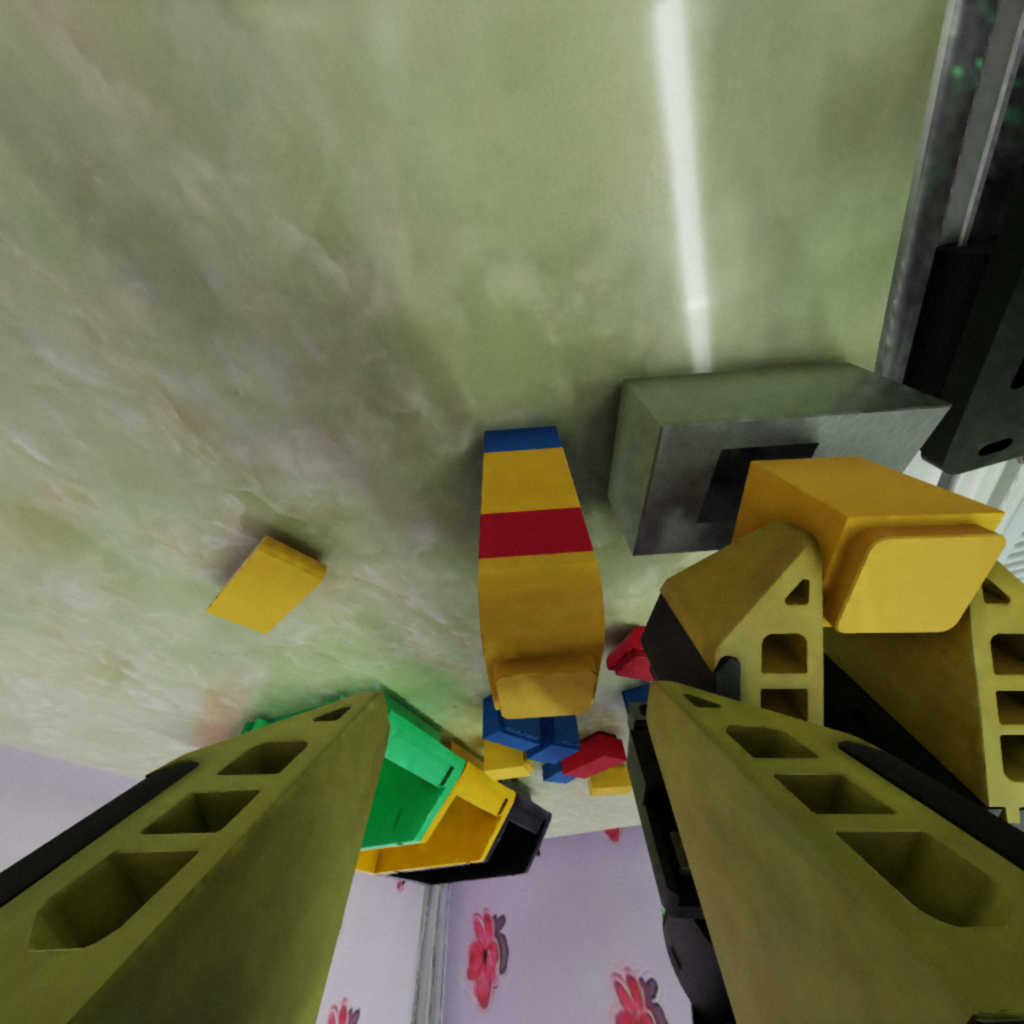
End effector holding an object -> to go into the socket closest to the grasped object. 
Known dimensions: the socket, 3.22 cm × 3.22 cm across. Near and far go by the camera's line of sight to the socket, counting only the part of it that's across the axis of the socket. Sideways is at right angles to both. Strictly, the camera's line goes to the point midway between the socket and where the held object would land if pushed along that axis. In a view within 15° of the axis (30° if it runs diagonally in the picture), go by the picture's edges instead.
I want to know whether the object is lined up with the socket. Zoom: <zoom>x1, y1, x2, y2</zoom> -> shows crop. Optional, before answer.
<zoom>590, 360, 990, 760</zoom>
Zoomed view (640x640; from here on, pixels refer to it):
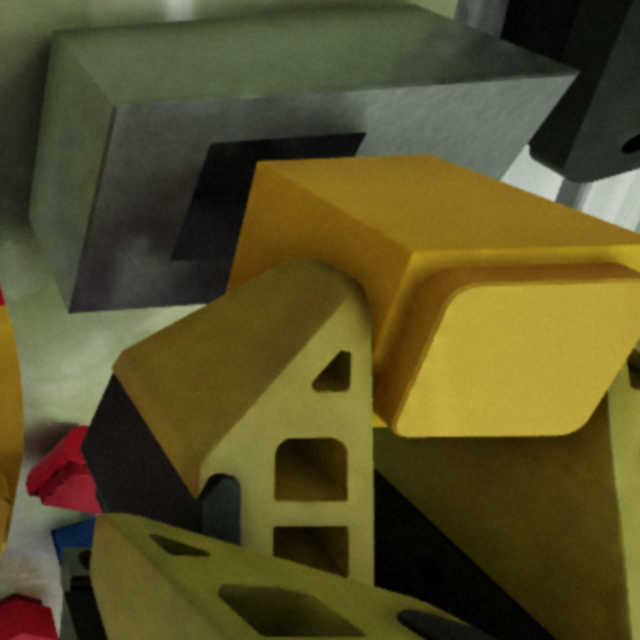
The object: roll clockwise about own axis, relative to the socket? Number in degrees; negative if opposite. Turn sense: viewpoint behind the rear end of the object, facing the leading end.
0
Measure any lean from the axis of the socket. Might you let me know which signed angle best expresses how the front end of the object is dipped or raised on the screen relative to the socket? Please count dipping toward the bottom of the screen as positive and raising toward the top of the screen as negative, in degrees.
+7°
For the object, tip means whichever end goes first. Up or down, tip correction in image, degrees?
Up 7°
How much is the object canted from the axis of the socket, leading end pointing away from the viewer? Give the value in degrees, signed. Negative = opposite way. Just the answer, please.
12
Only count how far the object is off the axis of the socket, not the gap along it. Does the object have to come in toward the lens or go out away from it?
in
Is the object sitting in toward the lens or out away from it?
out
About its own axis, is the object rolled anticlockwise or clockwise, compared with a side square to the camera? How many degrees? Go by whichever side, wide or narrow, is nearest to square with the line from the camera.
anticlockwise, 34 deg
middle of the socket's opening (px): x=260, y=201
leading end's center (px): x=319, y=231
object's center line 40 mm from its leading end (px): x=499, y=351
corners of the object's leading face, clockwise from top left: x=256, y=160, x=430, y=153, x=377, y=295, x=223, y=299
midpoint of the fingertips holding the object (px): x=442, y=262
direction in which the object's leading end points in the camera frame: [0.05, -0.44, 0.90]
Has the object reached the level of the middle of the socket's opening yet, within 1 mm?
no
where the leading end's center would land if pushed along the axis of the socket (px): x=281, y=195
